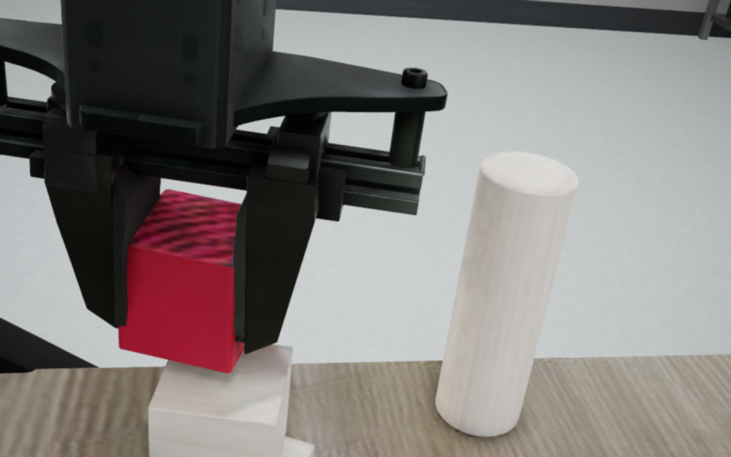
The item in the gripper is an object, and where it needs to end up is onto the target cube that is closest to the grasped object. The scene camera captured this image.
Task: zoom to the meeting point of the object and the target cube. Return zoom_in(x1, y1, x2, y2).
zoom_in(50, 97, 410, 457)
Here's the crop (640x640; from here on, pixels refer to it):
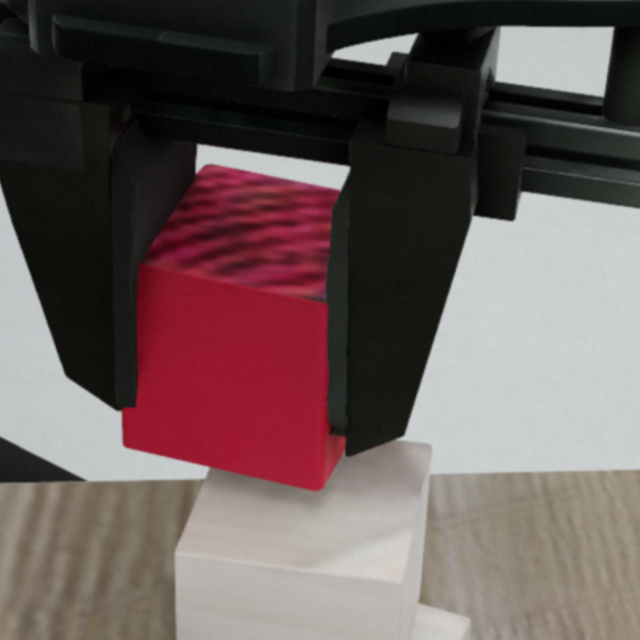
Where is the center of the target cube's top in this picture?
(311, 492)
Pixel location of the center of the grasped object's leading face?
(259, 409)
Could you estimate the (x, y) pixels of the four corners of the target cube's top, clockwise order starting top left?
(229, 416), (434, 441), (403, 580), (171, 551)
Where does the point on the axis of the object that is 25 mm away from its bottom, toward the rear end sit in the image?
(262, 258)
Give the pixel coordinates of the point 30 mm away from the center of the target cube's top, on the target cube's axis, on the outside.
(317, 307)
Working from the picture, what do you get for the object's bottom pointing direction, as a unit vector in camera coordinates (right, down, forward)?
[-0.11, 0.87, 0.49]
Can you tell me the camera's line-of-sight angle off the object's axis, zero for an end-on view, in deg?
53 degrees
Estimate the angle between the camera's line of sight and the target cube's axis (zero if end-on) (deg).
51 degrees
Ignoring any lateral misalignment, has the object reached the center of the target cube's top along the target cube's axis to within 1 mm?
no
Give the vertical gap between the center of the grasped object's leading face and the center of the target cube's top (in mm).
4.7 mm
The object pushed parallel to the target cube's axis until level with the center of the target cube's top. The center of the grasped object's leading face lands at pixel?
(259, 436)
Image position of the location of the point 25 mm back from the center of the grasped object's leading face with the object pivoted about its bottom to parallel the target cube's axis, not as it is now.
(261, 257)
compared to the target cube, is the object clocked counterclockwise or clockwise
clockwise
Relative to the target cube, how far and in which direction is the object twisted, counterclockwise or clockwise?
It's twisted 8° clockwise.
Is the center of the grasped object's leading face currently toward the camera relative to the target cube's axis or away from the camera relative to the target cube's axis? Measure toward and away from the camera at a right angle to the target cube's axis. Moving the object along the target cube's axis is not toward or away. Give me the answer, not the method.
away
